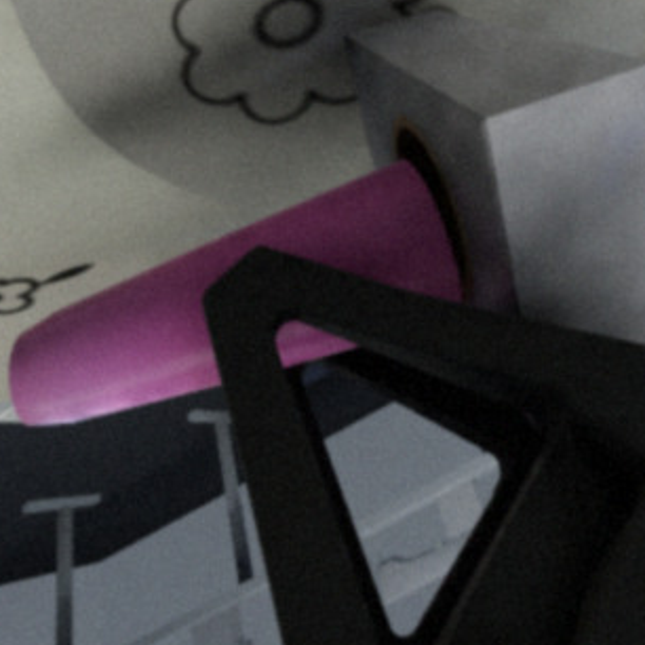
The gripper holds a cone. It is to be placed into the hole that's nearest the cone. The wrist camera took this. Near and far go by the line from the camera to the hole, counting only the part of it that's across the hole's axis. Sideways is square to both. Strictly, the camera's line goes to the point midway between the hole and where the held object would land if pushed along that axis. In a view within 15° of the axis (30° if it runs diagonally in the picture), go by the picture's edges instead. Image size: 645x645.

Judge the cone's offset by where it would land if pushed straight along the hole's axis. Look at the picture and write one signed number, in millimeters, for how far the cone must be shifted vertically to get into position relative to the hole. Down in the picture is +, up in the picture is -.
-6.4 mm
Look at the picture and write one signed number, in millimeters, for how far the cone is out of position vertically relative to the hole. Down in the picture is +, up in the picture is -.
+6.4 mm
